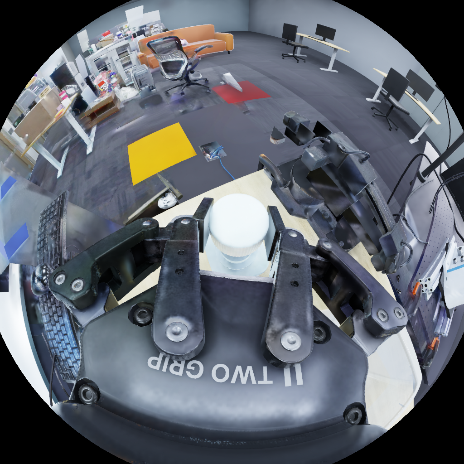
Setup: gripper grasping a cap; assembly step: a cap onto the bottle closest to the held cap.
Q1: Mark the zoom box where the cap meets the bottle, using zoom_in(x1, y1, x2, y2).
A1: zoom_in(190, 180, 290, 280)
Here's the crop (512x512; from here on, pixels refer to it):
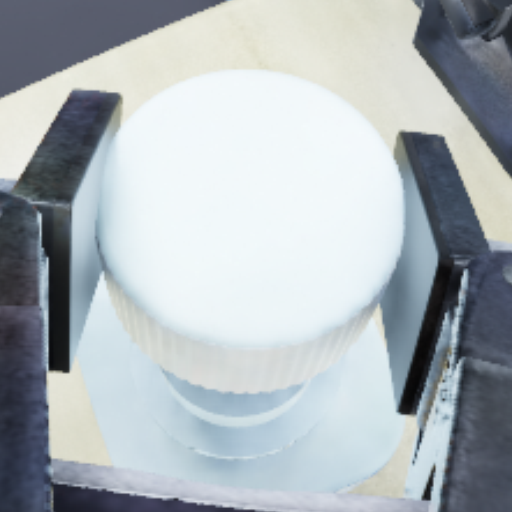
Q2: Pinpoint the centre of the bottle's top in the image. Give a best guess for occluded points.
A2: (238, 333)
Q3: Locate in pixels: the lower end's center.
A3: (244, 259)
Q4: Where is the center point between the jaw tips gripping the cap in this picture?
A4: (249, 173)
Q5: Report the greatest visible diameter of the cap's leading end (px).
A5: 277 px
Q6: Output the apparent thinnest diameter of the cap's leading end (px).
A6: 254 px
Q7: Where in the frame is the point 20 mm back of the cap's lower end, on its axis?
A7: (251, 196)
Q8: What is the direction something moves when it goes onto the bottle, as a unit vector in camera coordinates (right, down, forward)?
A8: [0.02, 0.33, 0.95]
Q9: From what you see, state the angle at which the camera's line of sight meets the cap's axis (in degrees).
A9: 23 degrees
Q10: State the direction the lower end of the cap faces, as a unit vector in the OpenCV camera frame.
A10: [-0.02, 0.38, 0.92]
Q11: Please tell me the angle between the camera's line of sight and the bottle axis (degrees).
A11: 15 degrees
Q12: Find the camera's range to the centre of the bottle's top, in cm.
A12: 14.7 cm
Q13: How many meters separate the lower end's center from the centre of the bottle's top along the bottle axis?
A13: Can't tell exactly from nearly end-on: about 0.0070 to 0.0230 m. A look from the side would help.
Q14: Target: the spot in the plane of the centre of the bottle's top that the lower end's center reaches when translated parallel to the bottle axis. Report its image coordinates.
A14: (242, 299)
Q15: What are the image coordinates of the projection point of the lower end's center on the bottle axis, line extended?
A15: (239, 297)
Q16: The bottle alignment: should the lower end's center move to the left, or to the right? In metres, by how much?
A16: left, 0.0005 m
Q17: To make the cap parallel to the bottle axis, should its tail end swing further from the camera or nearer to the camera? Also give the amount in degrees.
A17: nearer, 4 degrees
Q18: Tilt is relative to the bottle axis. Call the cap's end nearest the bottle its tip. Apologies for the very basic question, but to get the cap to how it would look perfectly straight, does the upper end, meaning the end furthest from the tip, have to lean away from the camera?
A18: No
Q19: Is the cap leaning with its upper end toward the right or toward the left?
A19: Its upper end is leaning toward the right.
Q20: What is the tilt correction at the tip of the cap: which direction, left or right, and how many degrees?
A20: Right, 2°
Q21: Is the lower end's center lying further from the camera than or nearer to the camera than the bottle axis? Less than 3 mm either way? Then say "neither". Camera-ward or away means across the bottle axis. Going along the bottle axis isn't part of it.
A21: further
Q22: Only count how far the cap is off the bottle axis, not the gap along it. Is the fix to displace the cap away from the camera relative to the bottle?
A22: No
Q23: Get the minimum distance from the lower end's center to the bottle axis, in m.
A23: 0.0058 m
